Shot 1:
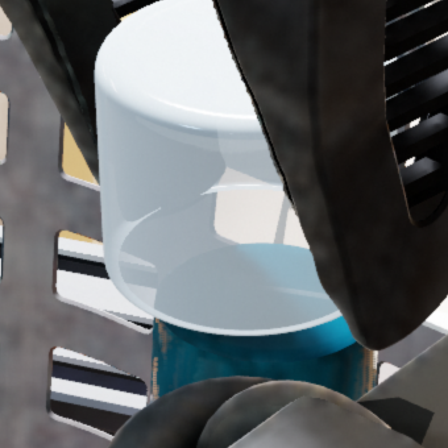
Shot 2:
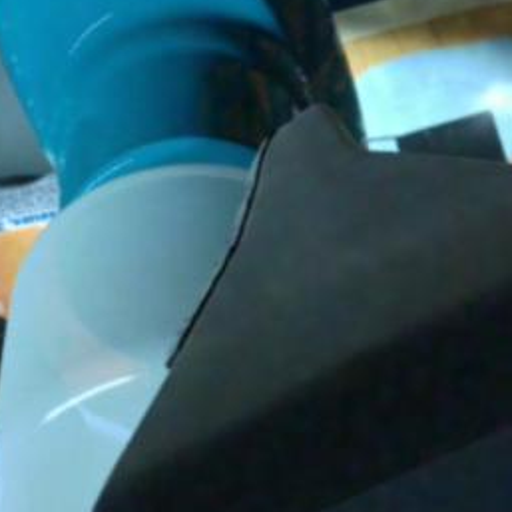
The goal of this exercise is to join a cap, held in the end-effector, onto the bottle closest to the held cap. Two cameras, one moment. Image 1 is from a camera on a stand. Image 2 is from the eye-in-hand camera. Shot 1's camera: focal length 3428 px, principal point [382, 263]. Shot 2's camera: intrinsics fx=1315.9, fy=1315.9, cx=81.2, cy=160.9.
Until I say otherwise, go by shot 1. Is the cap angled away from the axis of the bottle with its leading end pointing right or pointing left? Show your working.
Leading end at [248, 257]
20 mm back along its center line: [247, 106]
If it were straight, that would be at [254, 103]
The difference has a component of 7.2 px left
At about 9.01 px/mm, that's 7.2 / 9.01 = 0.8 mm
Its tail end leans asin(0.8 / 20) = 2° that way, so its leading end points right
=> Right
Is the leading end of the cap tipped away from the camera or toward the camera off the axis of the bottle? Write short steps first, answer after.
Leading end at [248, 257]
20 mm back along its center line: [247, 106]
If it were straight, that would be at [254, 103]
The difference has a component of 2.7 px toward the camera
At about 4.3 px/mm, that's 2.7 / 4.3 = 0.6 mm
Its tail end leans asin(0.6 / 20) = 2° that way, so its leading end points away from the camera
=> Away
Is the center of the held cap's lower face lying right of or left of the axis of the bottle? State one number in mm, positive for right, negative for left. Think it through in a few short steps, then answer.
Leading end at [248, 257], bottle at [267, 294]
Gap along the axis ≈ 5.0 mm
Pushed straight on, it lands at [247, 294]
Its miss has a component of 19.7 px left
Scale that way ≈ 8.7 px/mm
Offset = 19.7 / 8.7 = 2.3 mm
=> -2.3
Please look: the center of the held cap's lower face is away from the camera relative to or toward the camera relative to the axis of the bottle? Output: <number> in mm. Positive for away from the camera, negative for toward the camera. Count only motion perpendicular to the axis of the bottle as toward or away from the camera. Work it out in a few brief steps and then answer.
Shot 1: leading end at [248, 257], bottle at [267, 294]
Shot 2: leading end at [190, 315], bottle at [191, 265]
Let g be the gap along the axis, d the offset away from shot 1's camera, and s the offset to the right in shot 1
s ≈ -2.3 mm
In shot 1 it looks 4.1 mm out along the axis: 0.85 g + 0.52 d = 4.1
In shot 2 it looks -0.2 mm across the axis (right is positive): -0.97 d + 0.25 s = -0.2
Solving: g = 5.1 mm, d = -0.4 mm
=> -0.4
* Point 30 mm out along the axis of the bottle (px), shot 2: [200, 480]
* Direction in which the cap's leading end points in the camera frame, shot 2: [0.03, -0.50, 0.87]
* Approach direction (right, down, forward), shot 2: [0.05, -0.46, 0.89]
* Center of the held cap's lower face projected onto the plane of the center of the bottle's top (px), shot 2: [189, 285]
